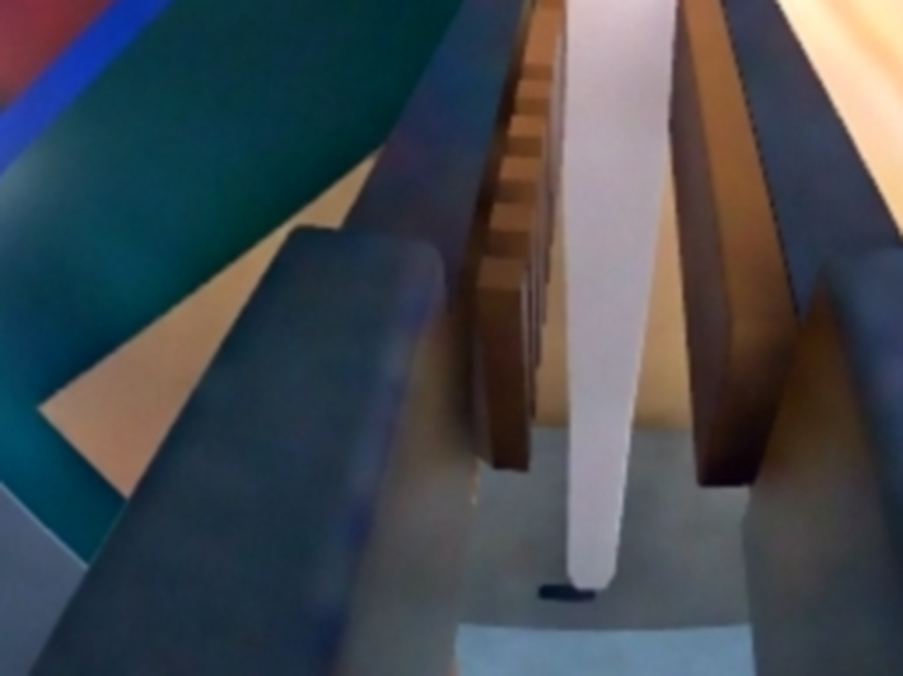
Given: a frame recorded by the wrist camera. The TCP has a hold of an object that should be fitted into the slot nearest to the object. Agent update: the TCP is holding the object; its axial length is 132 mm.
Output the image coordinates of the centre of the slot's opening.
[566, 593]

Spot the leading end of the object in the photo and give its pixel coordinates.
[590, 584]

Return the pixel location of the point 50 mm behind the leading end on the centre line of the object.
[610, 250]

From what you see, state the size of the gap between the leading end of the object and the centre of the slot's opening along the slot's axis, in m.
0.0018 m

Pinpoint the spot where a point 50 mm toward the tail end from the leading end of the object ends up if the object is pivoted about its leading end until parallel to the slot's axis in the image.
[610, 255]

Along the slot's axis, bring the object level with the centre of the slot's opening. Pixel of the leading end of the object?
[589, 592]

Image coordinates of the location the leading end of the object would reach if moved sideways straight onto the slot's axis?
[566, 585]

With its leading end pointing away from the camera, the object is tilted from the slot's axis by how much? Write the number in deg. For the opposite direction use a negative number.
-1

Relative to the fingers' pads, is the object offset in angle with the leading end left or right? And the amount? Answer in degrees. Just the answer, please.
0 deg

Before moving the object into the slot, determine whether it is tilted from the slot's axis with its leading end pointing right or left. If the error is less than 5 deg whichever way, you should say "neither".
neither

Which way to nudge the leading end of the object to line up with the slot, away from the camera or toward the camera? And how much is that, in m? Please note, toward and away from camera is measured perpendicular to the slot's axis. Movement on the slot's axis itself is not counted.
toward, 0.0004 m

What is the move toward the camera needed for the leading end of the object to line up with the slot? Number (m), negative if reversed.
+0.0004
